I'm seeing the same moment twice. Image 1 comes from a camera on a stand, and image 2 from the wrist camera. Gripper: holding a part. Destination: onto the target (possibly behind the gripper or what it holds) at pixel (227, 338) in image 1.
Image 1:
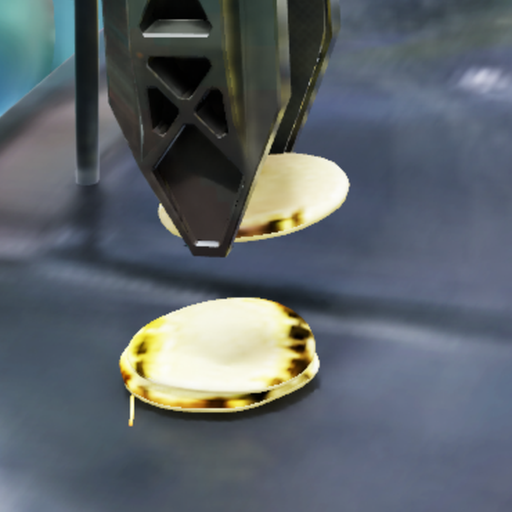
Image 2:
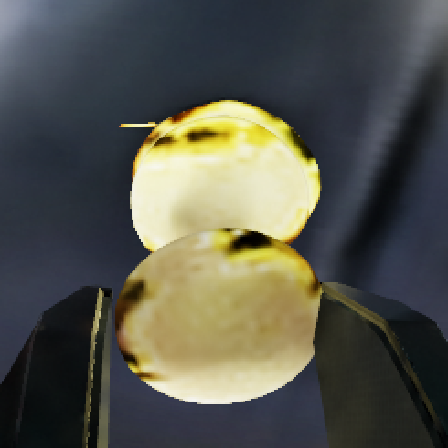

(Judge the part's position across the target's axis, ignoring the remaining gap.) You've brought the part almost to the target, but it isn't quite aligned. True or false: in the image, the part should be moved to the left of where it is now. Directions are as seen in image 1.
True

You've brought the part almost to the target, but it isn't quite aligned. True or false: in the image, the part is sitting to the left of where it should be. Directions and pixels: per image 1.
False

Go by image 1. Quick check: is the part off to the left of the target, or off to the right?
It's off to the right.

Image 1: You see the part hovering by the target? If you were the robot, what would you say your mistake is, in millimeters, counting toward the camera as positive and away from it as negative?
+1 mm

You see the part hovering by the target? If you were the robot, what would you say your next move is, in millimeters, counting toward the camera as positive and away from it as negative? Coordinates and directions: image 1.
-1 mm

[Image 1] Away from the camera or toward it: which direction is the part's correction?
Away from the camera.

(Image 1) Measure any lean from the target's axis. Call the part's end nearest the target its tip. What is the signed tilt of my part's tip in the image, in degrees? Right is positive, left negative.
6.7°

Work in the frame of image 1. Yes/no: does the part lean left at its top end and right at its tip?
yes
